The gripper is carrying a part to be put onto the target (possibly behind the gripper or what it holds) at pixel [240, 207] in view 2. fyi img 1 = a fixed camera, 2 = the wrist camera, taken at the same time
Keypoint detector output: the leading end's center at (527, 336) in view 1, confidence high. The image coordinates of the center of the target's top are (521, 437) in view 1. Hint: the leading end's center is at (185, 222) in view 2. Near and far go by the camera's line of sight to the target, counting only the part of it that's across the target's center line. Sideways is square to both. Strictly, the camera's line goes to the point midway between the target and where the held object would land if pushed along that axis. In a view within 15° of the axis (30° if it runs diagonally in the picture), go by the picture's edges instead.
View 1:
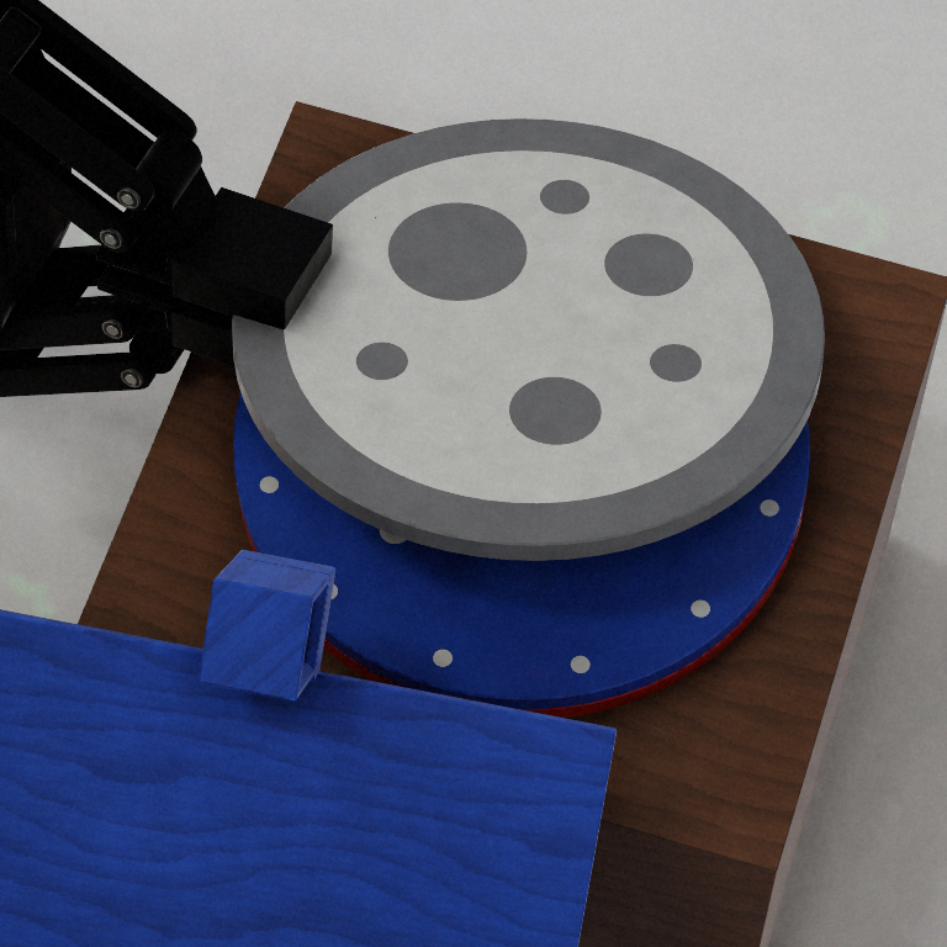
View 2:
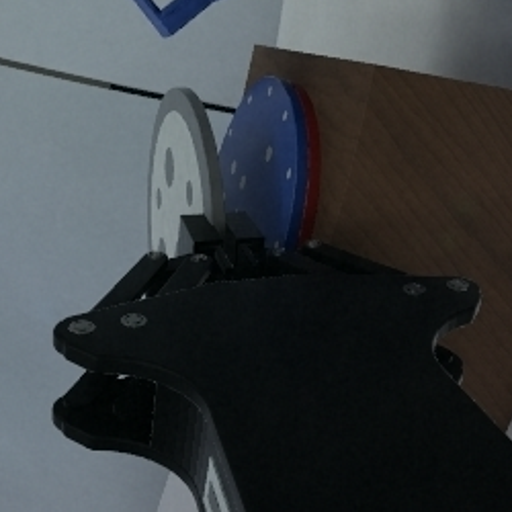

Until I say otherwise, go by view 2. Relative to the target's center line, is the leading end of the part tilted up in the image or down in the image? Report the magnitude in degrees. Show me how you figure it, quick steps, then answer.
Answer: Leading end at (185, 222)
10 mm back along its center line: (155, 224)
If it were straight, that would be at (156, 217)
The difference has a component of 6.5 px down in the image
At about 2.97 px/mm, that's 6.5 / 2.97 = 2.2 mm
Its back end leans asin(2.2 / 10) = 13° that way, so its leading end points up in the image
Final answer: Up, 13°
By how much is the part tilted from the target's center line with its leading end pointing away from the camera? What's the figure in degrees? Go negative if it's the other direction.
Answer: 1
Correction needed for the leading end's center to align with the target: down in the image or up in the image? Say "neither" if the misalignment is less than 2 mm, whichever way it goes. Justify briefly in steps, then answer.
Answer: Leading end at (185, 222), target at (240, 207)
Gap along the axis ≈ 18.0 mm
Pushed straight on, it lands at (236, 230)
Its miss has a component of 23.3 px down in the image
Scale that way ≈ 2.92 px/mm
Offset = 23.3 / 2.92 = 8.0 mm
Final answer: Up
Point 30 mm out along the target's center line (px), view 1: (526, 340)
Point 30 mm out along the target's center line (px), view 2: (155, 193)
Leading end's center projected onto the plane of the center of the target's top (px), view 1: (525, 394)
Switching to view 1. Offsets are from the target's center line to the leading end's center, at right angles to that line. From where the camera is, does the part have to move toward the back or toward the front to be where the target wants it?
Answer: front
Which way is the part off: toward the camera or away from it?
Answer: Away from the camera, 8.0 mm.
